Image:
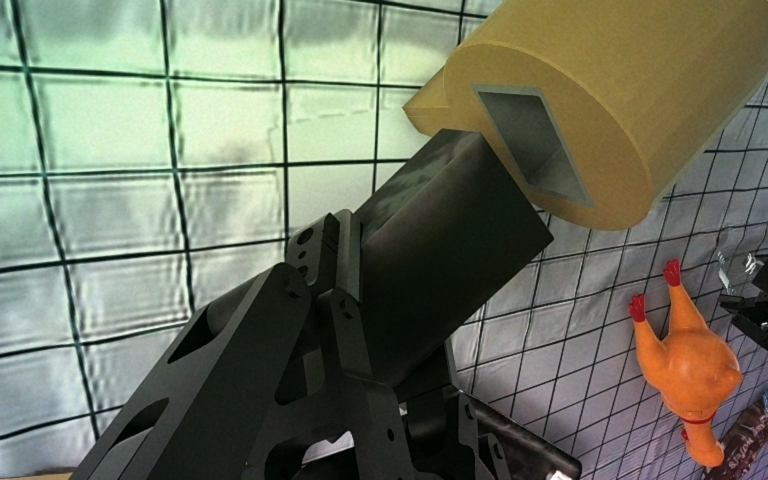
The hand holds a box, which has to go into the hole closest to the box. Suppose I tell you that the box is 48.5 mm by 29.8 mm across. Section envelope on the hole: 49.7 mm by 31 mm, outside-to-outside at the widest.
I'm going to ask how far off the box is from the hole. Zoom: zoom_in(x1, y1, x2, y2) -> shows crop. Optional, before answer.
zoom_in(240, 0, 680, 440)
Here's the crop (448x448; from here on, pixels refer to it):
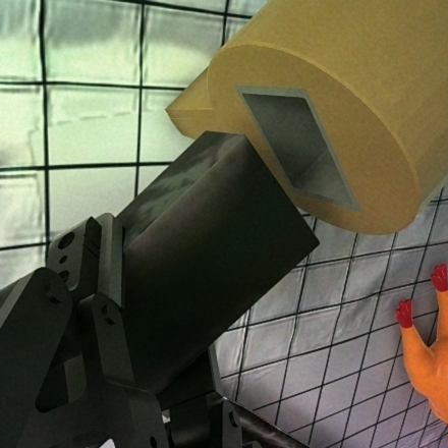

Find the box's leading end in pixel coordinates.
[263, 184]

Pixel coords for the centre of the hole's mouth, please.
[298, 149]

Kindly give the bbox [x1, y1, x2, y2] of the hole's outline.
[241, 92, 354, 205]

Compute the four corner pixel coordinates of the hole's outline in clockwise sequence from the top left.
[241, 92], [305, 97], [354, 205], [292, 186]

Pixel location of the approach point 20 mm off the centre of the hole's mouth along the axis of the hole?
[261, 187]

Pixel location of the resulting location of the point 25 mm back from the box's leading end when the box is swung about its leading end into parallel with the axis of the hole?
[214, 236]

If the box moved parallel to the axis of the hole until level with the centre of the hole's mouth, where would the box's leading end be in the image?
[303, 141]

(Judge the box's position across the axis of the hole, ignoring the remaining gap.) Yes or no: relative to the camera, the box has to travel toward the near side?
No

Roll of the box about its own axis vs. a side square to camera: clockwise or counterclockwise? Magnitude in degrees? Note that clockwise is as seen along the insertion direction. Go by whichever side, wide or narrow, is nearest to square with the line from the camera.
28° clockwise

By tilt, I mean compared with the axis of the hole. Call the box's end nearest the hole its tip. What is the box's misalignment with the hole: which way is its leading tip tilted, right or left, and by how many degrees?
Right, 3 degrees

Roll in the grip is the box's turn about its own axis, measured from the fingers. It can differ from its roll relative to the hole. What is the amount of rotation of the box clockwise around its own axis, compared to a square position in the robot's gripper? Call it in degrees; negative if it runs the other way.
-11

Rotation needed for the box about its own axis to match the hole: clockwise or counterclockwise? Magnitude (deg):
11° clockwise

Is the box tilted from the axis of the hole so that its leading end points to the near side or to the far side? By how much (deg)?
5° to the near side
